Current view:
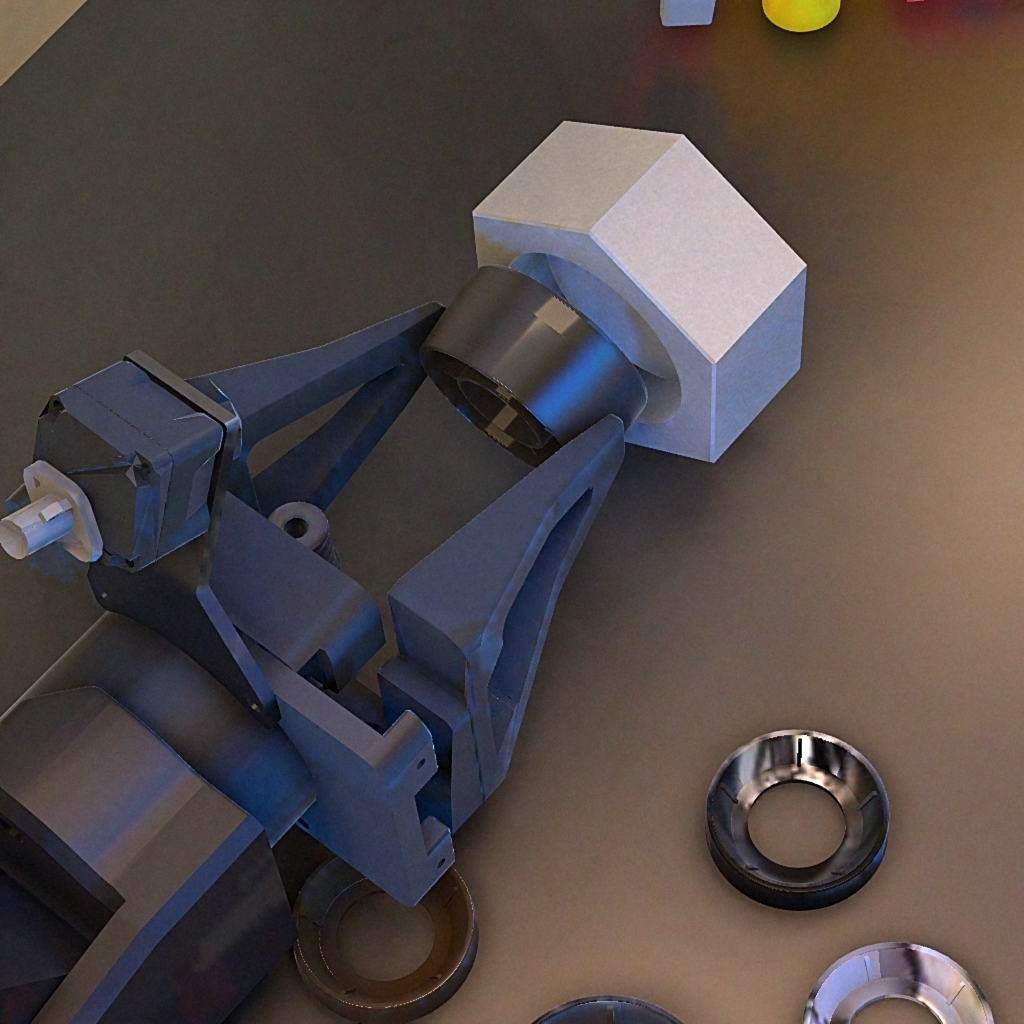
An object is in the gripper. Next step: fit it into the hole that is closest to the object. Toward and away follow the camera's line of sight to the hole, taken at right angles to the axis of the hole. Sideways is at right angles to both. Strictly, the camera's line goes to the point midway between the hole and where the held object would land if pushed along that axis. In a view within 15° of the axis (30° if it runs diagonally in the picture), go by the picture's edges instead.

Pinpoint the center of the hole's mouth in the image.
(592, 339)
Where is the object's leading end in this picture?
(563, 335)
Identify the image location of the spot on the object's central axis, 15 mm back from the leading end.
(520, 387)
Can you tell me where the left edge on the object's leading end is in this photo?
(480, 265)
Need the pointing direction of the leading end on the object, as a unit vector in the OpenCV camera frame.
[0.62, -0.76, 0.21]
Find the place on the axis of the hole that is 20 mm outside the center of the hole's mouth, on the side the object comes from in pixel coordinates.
(534, 400)
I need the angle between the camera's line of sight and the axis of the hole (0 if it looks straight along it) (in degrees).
64 deg
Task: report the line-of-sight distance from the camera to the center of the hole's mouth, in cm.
60.5 cm
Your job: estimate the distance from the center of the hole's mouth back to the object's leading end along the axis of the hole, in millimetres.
5.1 mm
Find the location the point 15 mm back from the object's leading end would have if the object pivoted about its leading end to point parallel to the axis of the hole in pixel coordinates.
(519, 380)
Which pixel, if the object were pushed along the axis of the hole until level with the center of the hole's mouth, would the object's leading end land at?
(578, 320)
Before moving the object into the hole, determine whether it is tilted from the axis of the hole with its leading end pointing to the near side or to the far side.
near side
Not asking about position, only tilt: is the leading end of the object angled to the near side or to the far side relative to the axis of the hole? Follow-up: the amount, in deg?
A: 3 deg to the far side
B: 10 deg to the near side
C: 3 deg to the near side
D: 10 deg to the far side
B
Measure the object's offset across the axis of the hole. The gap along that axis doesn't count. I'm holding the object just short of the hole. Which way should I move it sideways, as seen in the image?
Right.
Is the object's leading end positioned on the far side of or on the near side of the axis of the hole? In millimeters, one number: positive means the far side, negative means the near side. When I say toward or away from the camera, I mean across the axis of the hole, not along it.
-2.2
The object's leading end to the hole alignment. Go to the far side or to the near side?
far side
